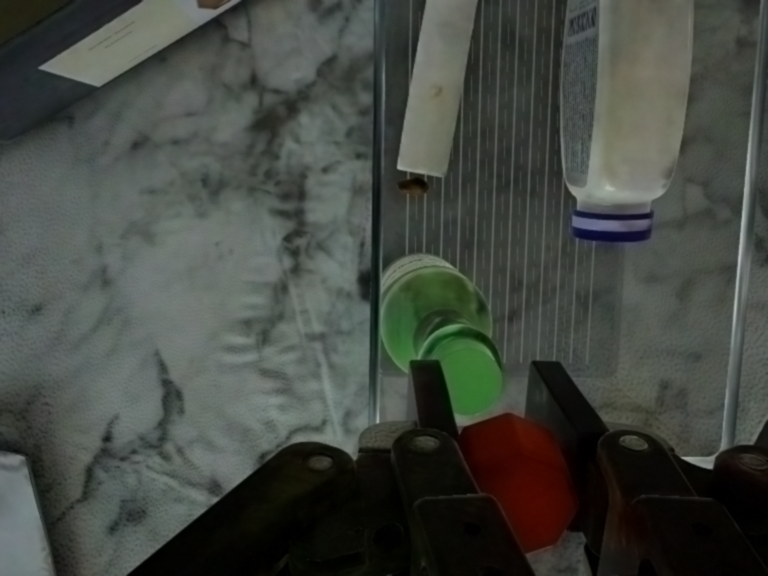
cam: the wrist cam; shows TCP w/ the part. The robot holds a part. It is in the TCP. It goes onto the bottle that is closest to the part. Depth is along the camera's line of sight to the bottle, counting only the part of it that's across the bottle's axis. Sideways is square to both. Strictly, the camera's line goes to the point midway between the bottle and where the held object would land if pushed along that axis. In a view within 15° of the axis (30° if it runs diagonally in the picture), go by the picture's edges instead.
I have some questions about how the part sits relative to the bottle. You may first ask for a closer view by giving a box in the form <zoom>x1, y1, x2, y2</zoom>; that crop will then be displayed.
<zoom>350, 260, 650, 560</zoom>
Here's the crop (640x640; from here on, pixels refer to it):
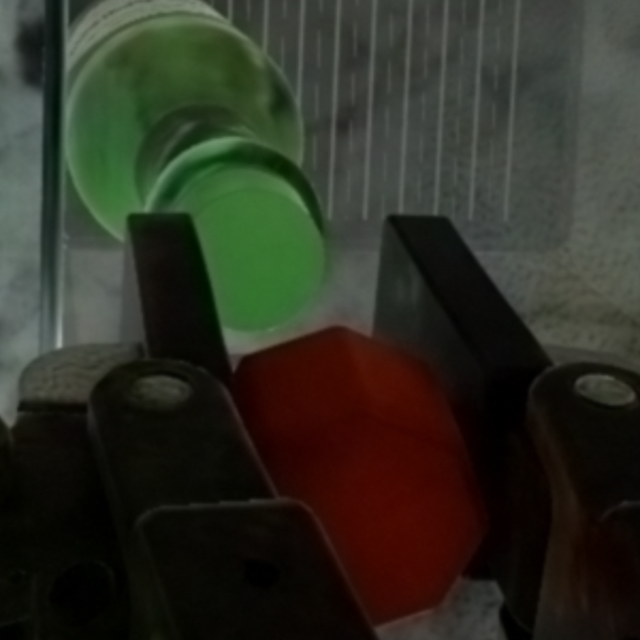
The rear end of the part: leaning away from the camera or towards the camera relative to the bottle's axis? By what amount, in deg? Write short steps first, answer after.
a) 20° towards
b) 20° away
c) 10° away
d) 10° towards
If it were straight, the part would be seen about 25° from end-on
It's seen about 35° from end-on
Its rear end leans 35 - 25 = 10° away from the camera, so its leading end points towards the camera
Answer: c
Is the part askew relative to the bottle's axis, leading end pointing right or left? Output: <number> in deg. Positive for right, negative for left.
+5
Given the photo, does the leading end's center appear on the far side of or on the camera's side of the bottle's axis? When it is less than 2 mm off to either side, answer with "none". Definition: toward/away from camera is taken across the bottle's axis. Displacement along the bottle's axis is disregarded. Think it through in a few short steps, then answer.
Leading end at [327, 441], bottle at [251, 261]
Gap along the axis ≈ 78.4 mm
Pushed straight on, it lands at [217, 228]
Its miss has a component of 45.8 px towards the camera
Scale that way ≈ 6.59 px/mm
Offset = 45.8 / 6.59 = 6.9 mm
Answer: Camera's side
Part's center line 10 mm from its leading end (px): [349, 505]
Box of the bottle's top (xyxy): [178, 188, 325, 333]
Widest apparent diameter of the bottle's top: 149 px
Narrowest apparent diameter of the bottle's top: 143 px
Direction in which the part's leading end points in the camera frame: [-0.03, -0.33, 0.94]
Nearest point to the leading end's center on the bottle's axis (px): [379, 491]
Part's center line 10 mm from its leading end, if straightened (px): [350, 486]
